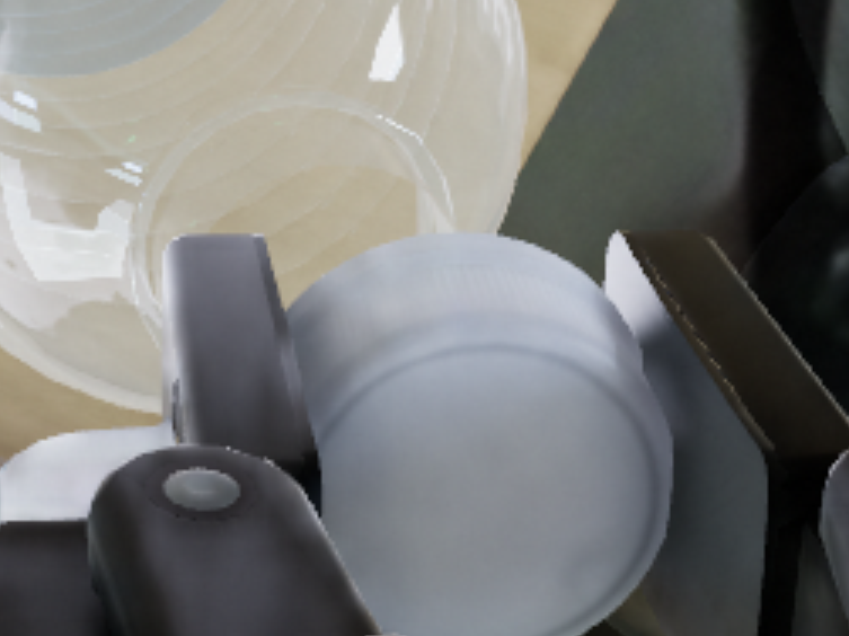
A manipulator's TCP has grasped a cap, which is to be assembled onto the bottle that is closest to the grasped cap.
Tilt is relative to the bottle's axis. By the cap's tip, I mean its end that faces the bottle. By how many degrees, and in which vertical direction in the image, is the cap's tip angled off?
2° up

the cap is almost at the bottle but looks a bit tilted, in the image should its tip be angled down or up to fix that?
its tip should be angled down.

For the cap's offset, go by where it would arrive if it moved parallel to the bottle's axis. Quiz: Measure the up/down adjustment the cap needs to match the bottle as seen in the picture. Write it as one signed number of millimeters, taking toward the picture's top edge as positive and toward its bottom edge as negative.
-0.6 mm

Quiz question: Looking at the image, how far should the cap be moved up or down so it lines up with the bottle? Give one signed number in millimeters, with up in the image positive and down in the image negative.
-0.6 mm

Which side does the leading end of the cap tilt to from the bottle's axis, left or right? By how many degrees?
8° right

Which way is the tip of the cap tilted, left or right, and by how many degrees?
Right, 8 degrees

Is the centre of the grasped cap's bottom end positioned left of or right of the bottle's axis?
Right

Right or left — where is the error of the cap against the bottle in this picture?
Right
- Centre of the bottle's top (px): (296, 254)
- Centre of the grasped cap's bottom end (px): (443, 413)
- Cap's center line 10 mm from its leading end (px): (469, 489)
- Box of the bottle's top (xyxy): [132, 96, 457, 406]
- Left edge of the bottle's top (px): (129, 266)
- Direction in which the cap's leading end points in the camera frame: [-0.03, -0.36, 0.93]
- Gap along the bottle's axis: 29.3 mm
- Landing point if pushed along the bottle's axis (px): (335, 245)
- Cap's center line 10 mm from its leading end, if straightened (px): (489, 483)
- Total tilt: 8°
